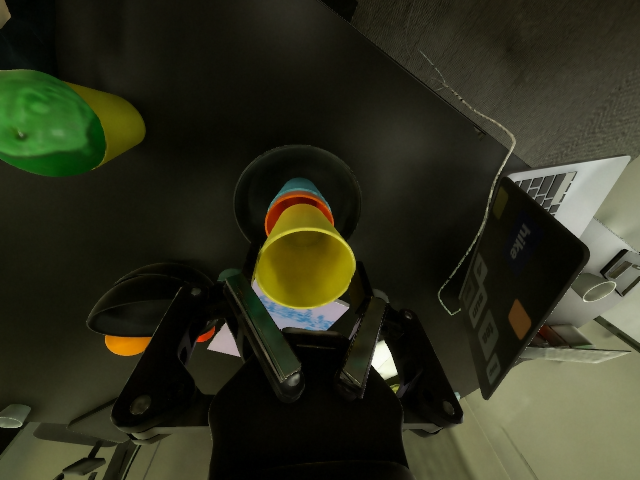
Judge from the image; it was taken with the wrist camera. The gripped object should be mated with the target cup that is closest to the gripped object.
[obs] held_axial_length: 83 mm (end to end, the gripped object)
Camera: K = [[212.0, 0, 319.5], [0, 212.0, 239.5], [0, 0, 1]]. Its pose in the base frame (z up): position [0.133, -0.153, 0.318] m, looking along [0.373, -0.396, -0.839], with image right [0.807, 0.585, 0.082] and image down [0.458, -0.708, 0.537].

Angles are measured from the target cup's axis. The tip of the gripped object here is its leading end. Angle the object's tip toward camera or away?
toward

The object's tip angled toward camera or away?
away

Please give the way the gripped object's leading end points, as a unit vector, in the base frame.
[0.01, -0.06, -1.00]

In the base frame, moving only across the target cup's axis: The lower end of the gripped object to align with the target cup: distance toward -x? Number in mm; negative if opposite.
+0.6

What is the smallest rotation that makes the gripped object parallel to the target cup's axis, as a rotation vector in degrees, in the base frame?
[4, 1, 0]
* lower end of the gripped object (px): (302, 226)
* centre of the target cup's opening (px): (299, 227)
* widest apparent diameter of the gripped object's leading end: 49 px
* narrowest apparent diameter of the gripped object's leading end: 44 px
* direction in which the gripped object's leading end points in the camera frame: [-0.11, -0.48, 0.87]
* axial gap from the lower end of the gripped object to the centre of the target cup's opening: 3.7 mm
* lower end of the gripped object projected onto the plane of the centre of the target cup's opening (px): (302, 225)
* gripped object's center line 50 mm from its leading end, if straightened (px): (303, 253)
